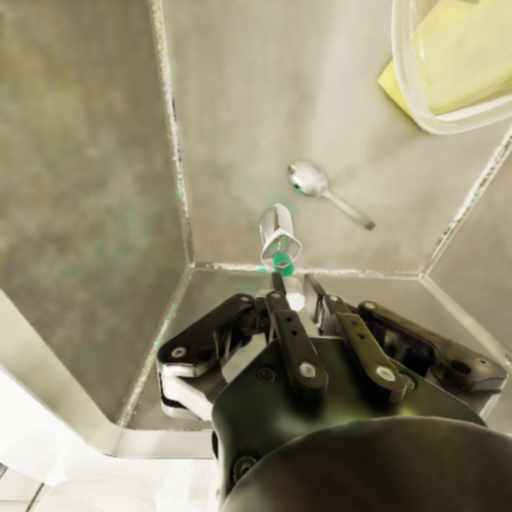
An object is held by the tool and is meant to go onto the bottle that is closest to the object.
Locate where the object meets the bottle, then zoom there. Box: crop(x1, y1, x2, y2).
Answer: crop(230, 200, 330, 300)
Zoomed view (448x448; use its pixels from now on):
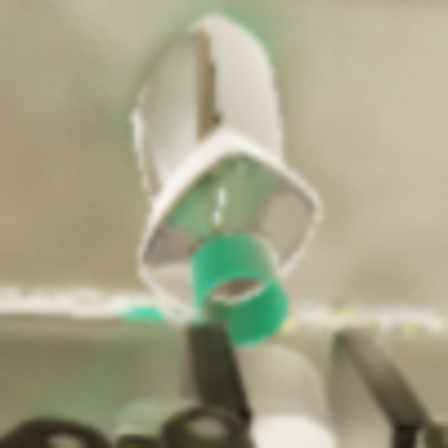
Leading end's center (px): [257, 392]
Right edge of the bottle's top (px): [287, 302]
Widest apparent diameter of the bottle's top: 93 px
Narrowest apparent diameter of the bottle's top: 73 px
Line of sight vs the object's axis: 44°
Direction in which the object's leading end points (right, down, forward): [-0.03, -0.56, 0.83]
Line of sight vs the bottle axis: 38°
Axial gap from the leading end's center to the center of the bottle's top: 29.5 mm
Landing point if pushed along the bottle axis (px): [239, 299]
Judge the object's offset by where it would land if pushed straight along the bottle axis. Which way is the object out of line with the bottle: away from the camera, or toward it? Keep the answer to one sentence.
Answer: It is out of line toward the camera.
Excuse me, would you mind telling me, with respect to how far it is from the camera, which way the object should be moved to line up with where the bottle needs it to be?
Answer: Farther from the camera
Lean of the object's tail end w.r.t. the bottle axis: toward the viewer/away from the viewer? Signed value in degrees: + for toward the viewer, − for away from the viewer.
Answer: -1
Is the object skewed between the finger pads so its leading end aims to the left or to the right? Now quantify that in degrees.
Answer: 2° left
